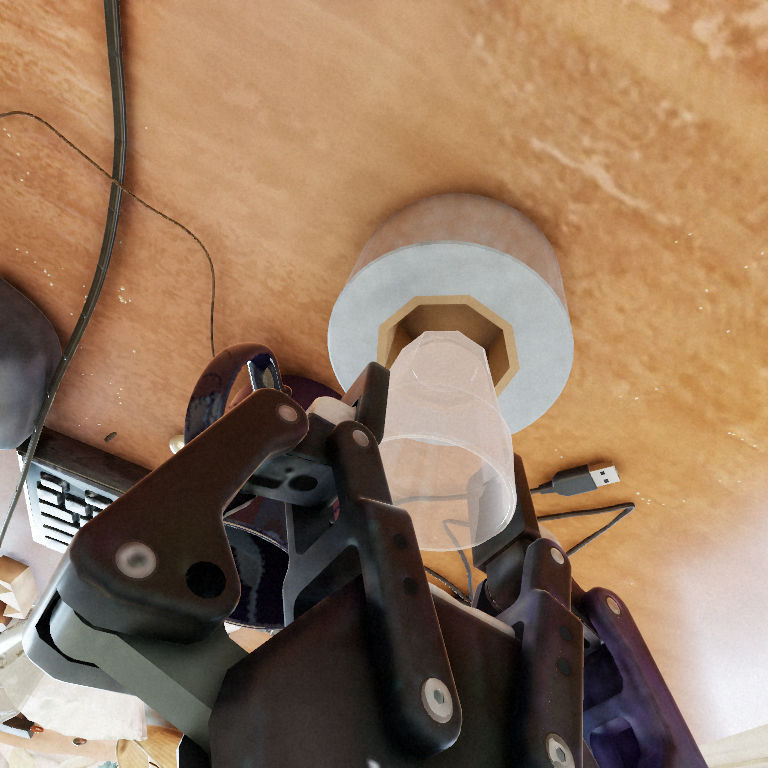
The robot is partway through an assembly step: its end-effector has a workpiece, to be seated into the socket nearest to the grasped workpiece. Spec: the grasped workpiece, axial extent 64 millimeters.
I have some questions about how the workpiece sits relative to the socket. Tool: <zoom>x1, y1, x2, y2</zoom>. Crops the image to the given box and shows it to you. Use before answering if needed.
<zoom>300, 230, 580, 510</zoom>
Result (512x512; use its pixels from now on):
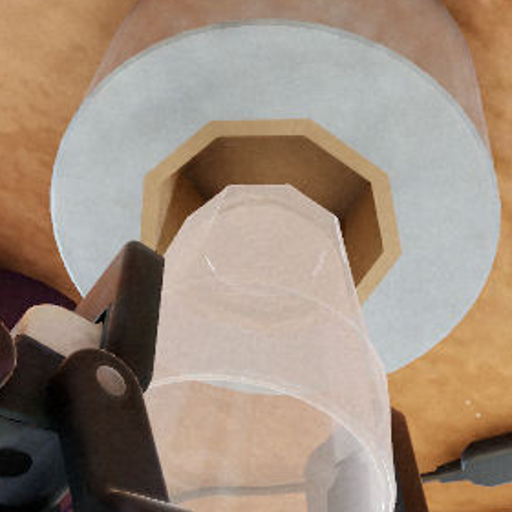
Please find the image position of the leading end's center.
(263, 248)
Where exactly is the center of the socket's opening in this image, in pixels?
(265, 233)
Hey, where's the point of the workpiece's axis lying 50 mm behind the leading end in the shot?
(237, 427)
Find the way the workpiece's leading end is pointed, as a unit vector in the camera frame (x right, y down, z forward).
[0.17, -0.62, 0.77]
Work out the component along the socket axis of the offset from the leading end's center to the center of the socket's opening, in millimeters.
2.6 mm
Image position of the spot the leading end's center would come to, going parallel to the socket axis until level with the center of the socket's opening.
(264, 241)
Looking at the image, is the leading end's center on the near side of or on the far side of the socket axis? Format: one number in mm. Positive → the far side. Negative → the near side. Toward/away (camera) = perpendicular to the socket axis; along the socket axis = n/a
1.9
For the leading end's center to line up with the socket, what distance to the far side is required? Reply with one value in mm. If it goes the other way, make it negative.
-1.9
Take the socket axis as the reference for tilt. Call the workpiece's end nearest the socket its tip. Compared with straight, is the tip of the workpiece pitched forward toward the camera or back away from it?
The tip is pitched forward toward the camera.
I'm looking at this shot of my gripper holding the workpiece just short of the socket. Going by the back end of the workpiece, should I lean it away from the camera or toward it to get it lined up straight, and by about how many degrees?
Toward the camera, 2°
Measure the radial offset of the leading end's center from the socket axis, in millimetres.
1.9 mm
